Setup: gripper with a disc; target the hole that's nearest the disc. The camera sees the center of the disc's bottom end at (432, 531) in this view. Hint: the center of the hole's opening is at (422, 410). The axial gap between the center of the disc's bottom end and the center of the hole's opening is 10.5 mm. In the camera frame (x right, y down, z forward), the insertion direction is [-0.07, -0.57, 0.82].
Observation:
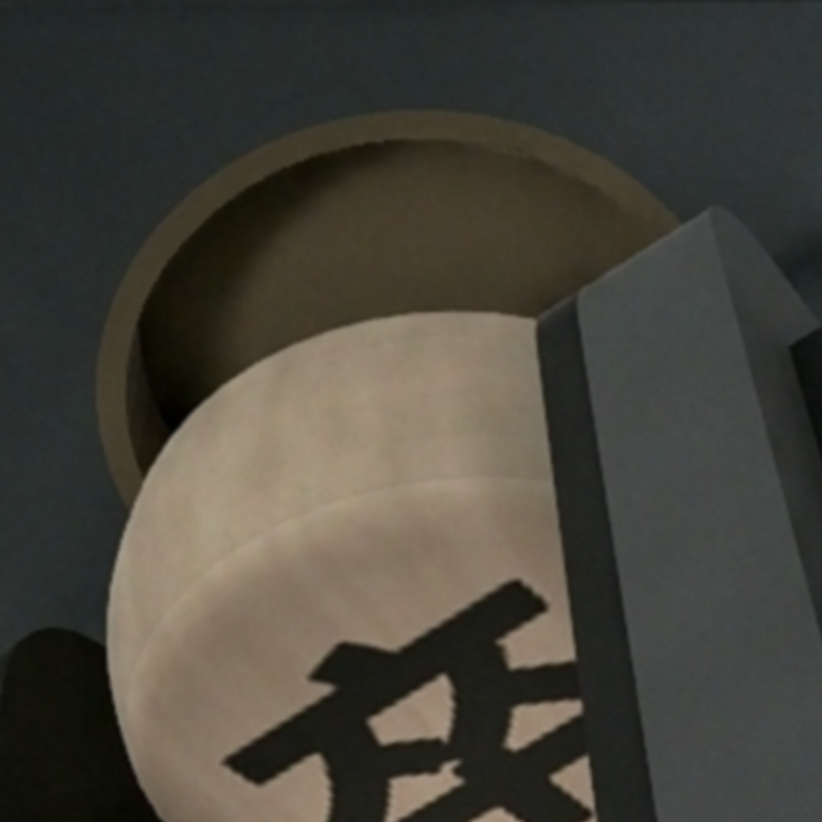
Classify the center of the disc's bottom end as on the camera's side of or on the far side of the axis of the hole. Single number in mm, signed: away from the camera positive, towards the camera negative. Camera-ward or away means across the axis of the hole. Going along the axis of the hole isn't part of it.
-1
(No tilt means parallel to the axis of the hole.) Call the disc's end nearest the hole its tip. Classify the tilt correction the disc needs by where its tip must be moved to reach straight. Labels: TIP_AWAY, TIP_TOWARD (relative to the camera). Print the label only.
TIP_AWAY
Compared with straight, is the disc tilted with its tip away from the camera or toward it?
It's tilted with its tip toward the camera.
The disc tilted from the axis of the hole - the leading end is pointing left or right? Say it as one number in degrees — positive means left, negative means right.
3
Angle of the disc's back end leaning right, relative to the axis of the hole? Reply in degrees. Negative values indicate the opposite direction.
3
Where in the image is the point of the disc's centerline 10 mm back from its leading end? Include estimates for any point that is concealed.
(458, 727)
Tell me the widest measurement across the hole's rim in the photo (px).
588 px
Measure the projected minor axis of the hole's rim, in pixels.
501 px
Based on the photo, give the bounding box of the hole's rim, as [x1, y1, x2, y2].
[125, 138, 711, 642]
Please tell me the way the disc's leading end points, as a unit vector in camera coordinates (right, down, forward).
[-0.13, -0.69, 0.71]
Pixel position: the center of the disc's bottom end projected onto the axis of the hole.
(429, 550)
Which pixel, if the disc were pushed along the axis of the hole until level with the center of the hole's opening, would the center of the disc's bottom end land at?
(425, 392)
